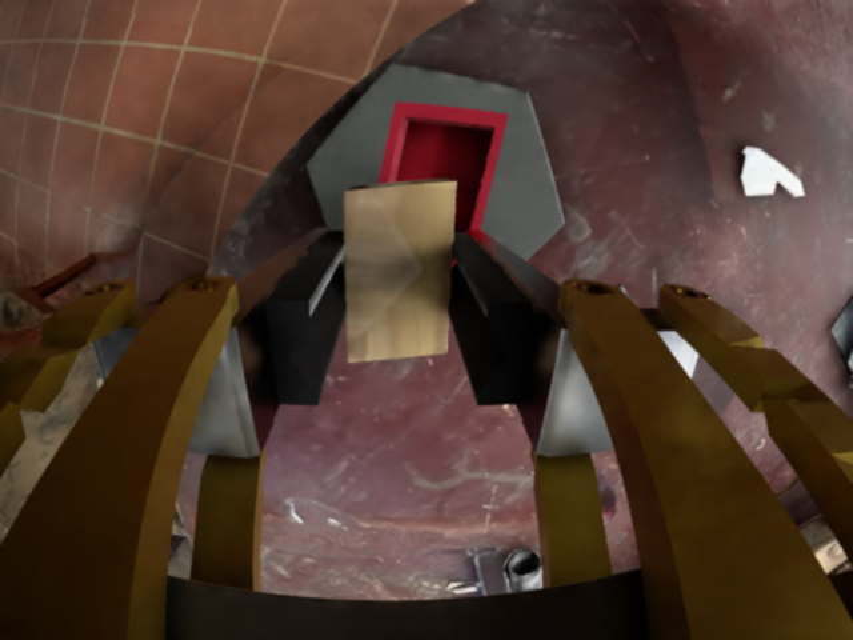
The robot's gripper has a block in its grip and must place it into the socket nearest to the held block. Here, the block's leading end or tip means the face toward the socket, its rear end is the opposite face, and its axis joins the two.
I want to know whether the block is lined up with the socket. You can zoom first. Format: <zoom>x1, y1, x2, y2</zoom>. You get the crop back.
<zoom>220, 80, 660, 520</zoom>
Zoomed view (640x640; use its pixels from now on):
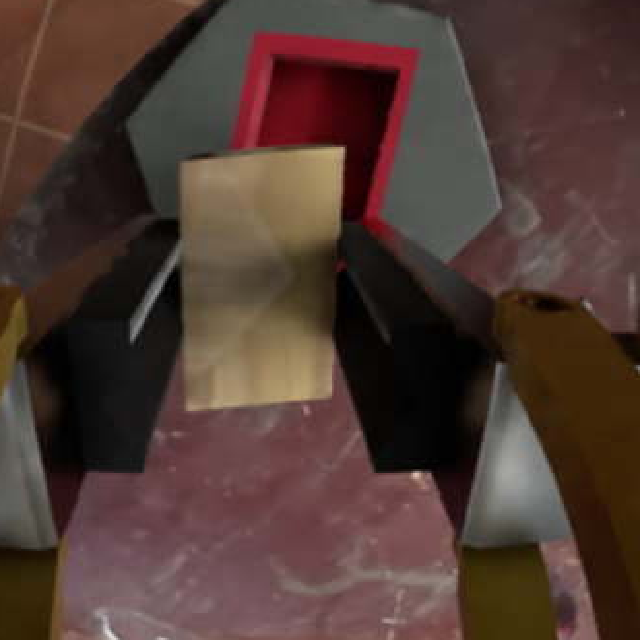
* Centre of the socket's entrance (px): (309, 158)
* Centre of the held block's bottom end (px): (258, 254)
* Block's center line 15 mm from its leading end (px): (258, 269)
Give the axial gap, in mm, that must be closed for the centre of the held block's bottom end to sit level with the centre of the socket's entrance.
Can't tell exactly when looking along the axis: roughly 19 to 36 mm. A side view would settle it.
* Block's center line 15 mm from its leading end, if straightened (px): (246, 269)
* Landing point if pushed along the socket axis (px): (275, 234)
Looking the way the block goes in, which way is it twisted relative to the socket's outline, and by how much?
Counterclockwise, 10.2°
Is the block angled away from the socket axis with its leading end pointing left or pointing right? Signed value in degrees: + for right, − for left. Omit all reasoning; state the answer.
-10.2
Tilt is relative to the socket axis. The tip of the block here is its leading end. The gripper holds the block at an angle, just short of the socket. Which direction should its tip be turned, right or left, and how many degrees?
Right, 10.2 degrees
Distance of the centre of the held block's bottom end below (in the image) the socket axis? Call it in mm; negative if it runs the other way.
21.0
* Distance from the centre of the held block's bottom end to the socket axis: 23.1 mm
